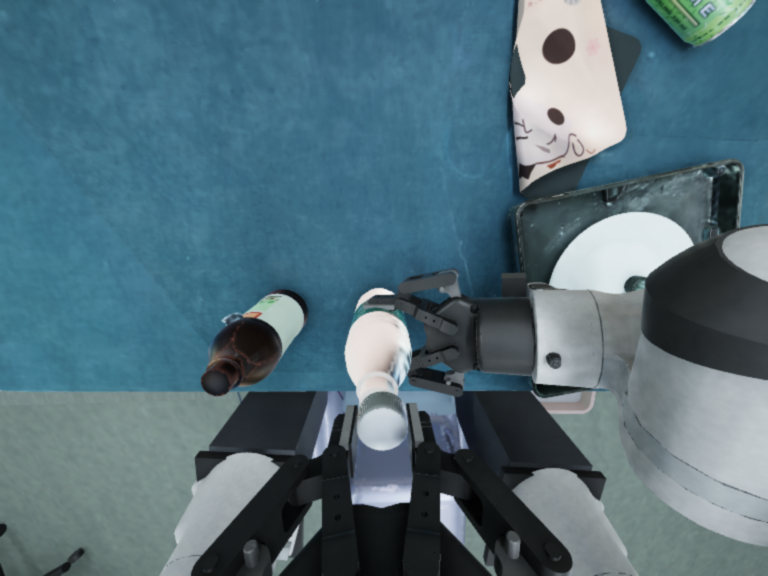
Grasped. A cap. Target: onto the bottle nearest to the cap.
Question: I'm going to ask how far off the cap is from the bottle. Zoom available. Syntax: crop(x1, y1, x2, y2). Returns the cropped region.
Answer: crop(330, 350, 430, 450)
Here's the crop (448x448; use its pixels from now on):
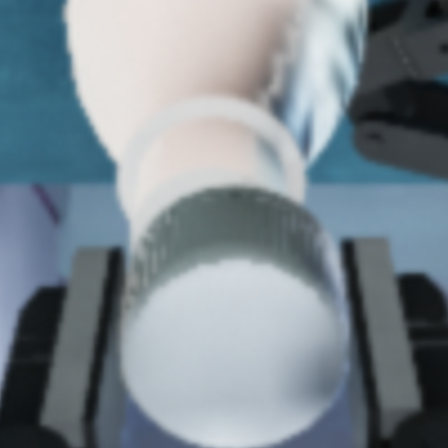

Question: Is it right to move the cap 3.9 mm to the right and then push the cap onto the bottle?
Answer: Not yet. That move goes the wrong way. Shift the cap 3.9 mm to the left. Then guide it straight on.
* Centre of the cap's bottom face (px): (234, 279)
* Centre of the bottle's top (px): (210, 238)
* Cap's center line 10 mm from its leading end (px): (234, 322)
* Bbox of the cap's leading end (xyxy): [128, 183, 340, 371]
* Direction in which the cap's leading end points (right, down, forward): [-0.01, -0.23, 0.97]
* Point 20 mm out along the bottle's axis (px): (208, 323)
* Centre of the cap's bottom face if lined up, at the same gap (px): (209, 281)
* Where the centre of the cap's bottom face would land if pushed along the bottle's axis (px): (234, 236)
